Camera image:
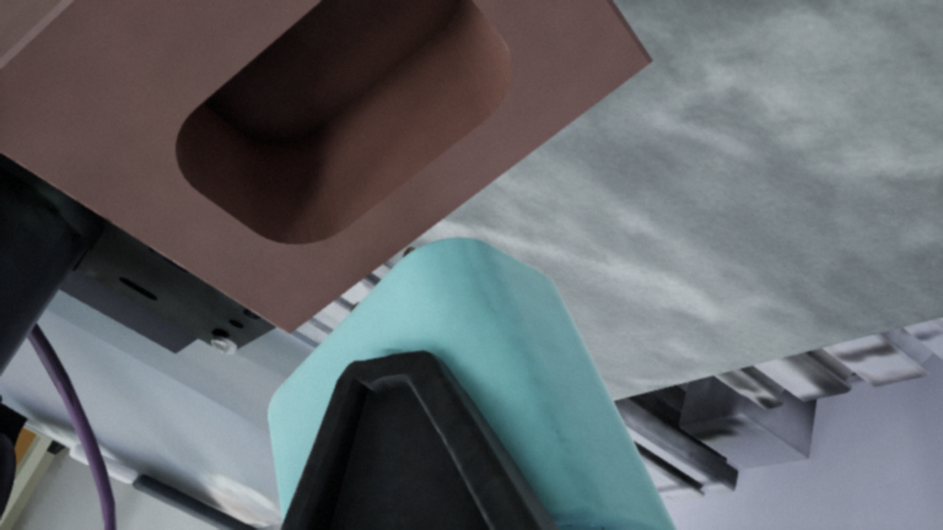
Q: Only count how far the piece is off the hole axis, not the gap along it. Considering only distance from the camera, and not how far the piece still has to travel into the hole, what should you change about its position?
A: Move it closer to the camera
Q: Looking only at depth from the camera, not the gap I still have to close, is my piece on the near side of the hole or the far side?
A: It's on the far side.
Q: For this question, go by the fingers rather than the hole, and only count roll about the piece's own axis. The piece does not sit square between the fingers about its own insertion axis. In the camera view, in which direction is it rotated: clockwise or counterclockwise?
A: Counterclockwise
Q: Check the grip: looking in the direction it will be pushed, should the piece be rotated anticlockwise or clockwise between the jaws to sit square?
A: It should be rotated clockwise between the jaws.
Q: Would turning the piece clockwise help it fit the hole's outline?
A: Yes.
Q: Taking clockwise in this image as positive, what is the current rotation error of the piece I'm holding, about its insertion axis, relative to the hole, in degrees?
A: -12°
